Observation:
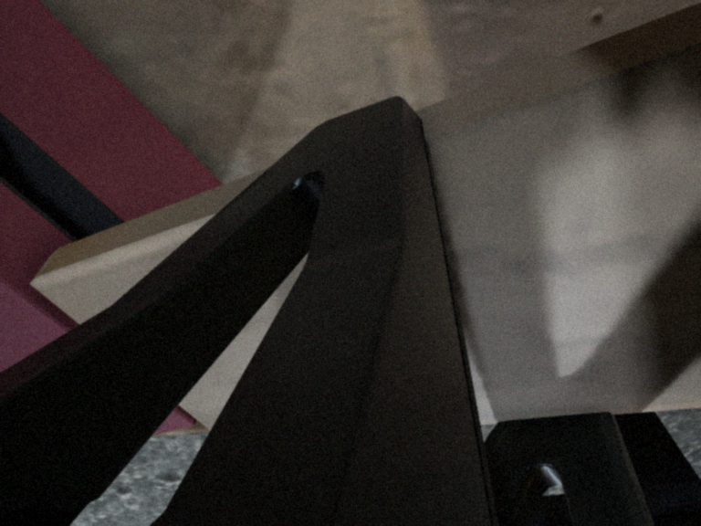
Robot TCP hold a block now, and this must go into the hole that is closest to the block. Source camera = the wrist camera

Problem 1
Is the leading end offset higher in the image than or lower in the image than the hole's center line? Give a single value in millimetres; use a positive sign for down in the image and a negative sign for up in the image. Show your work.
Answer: Leading end at [144, 357], hole at [95, 227]
Gap along the axis ≈ 7.2 mm
Pushed straight in, it lands at [124, 365]
Its miss has a component of 137.0 px down in the image
Scale that way ≈ 4.79 px/mm
Offset = 137.0 / 4.79 = 28.6 mm
Answer: 28.6
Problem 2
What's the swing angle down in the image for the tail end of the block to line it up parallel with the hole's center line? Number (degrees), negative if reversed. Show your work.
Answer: Leading end at [144, 357]
50 mm back along its center line: [342, 318]
If it were straight, that would be at [330, 293]
The difference has a component of 28.3 px down in the image
At about 6.14 px/mm, that's 28.3 / 6.14 = 4.6 mm
Its tail end leans asin(4.6 / 50) = 5° that way, so its leading end points up in the image
Answer: -5
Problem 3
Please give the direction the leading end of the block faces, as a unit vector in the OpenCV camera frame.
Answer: [-0.80, 0.20, 0.56]
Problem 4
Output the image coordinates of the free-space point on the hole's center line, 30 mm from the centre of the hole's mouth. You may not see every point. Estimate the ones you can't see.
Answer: [184, 177]
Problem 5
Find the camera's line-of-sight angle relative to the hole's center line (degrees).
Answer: 38°
